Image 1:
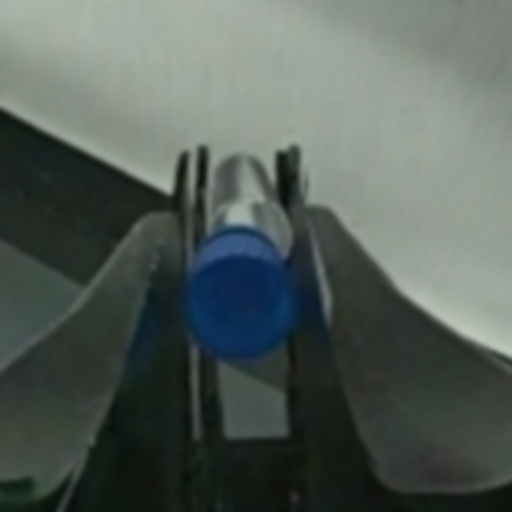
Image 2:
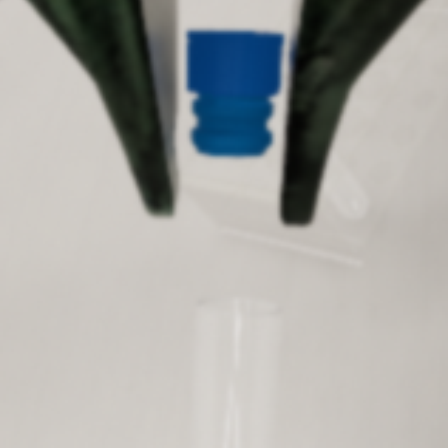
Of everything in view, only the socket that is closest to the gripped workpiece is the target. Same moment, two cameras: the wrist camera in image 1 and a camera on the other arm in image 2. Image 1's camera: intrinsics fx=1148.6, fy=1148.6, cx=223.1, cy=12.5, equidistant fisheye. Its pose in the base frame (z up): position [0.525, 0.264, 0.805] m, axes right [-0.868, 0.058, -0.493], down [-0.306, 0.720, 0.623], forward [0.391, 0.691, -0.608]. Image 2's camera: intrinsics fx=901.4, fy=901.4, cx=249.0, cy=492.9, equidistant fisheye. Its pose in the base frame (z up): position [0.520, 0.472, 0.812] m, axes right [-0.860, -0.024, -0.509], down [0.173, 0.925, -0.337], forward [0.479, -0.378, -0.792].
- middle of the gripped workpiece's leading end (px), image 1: (237, 262)
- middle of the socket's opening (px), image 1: (249, 236)
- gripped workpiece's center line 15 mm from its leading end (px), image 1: (239, 303)
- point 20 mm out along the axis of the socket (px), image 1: (253, 262)
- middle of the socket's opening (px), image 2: (238, 305)
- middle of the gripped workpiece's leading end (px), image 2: (230, 152)
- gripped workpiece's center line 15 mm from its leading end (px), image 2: (235, 43)
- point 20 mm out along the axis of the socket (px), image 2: (245, 162)
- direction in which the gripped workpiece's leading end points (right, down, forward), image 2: [-0.04, 0.87, 0.50]
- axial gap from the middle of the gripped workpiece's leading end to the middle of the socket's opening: 21.3 mm
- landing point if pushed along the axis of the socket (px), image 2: (224, 304)
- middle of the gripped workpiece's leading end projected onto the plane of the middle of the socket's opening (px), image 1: (235, 235)
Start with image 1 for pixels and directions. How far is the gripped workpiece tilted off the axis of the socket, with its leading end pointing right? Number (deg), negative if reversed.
0
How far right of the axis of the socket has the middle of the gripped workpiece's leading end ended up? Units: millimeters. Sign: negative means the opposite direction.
-2.1
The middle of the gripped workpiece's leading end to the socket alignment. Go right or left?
right
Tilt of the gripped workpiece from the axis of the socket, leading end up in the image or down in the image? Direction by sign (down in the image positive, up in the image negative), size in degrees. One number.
-8
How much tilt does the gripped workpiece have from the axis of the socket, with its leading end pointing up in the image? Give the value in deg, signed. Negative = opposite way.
8
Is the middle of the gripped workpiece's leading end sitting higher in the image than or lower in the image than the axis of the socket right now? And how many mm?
higher, 0.3 mm
